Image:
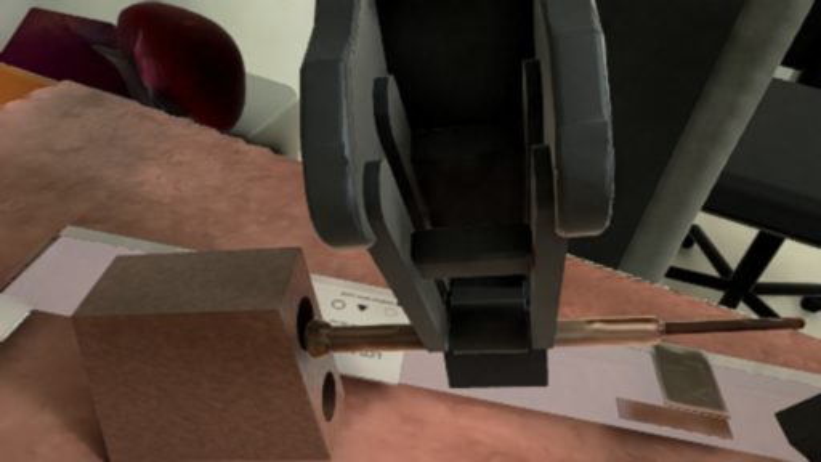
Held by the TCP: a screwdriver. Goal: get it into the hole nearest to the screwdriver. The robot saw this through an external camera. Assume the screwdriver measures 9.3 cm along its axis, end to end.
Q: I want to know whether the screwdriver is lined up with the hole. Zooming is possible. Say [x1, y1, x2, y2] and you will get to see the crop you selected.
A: [260, 270, 430, 440]
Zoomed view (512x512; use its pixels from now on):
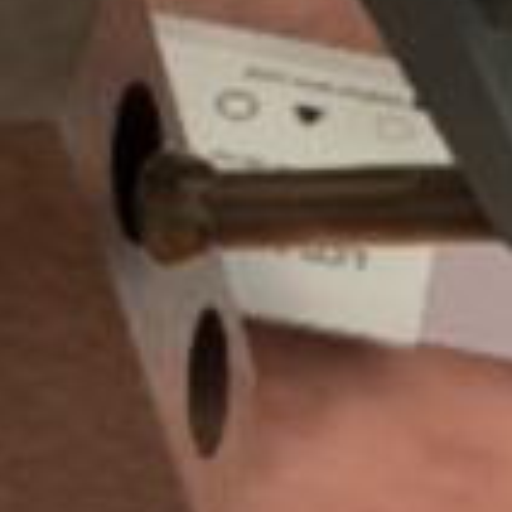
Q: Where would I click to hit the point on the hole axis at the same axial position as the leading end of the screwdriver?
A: (153, 161)
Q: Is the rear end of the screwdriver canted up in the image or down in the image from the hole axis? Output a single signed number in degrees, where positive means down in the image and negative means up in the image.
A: 0
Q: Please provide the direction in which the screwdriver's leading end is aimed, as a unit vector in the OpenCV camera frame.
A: [-0.99, 0.06, 0.16]
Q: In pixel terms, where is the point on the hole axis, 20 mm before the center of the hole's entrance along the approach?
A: (426, 153)
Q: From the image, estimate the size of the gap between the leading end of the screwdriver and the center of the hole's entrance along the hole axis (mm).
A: 1.0 mm
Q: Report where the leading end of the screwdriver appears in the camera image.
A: (152, 208)
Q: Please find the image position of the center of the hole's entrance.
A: (139, 162)
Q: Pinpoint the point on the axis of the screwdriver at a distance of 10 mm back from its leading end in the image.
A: (295, 203)
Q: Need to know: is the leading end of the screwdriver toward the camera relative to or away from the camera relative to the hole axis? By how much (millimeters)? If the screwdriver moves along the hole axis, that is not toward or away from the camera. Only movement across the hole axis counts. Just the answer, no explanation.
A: toward, 0.3 mm
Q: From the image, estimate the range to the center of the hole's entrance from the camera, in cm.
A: 12.8 cm
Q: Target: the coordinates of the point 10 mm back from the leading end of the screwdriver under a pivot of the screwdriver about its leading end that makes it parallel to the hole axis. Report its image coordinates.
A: (295, 204)
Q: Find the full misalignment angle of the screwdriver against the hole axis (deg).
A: 1°
